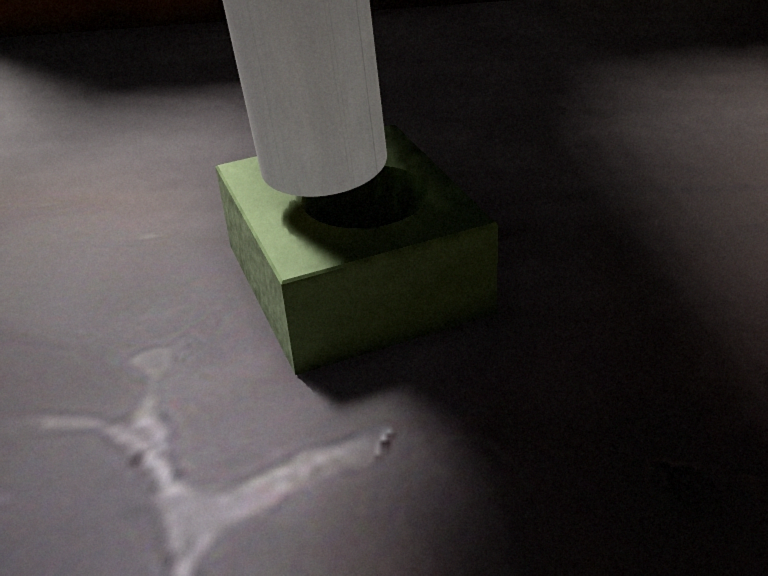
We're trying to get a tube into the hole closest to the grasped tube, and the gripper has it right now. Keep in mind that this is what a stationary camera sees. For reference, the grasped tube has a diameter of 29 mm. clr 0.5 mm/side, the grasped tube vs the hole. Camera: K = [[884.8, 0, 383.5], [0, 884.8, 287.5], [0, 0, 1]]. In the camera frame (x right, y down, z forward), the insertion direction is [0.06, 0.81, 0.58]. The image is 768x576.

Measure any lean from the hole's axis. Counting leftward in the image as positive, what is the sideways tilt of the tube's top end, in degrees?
3°

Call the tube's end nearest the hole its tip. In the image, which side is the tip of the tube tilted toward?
Right

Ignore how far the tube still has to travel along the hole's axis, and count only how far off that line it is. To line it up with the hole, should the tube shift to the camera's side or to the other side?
the other side

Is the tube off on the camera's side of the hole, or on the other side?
the camera's side

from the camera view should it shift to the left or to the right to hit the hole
to the right

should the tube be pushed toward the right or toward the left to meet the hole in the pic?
toward the right

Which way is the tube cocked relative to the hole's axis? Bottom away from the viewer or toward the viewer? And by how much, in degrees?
4 degrees away

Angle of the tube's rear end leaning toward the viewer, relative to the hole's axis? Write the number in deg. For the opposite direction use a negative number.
4

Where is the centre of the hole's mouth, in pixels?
[364, 194]

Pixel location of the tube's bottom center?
[323, 161]

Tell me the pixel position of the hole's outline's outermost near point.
[369, 227]

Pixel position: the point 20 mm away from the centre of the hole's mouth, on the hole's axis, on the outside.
[358, 116]

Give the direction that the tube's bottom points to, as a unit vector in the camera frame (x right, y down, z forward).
[0.10, 0.77, 0.63]

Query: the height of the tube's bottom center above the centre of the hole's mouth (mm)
10.6

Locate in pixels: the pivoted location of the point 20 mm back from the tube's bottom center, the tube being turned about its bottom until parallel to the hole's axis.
[314, 77]

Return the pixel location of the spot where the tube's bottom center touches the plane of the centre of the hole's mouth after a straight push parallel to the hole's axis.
[328, 201]
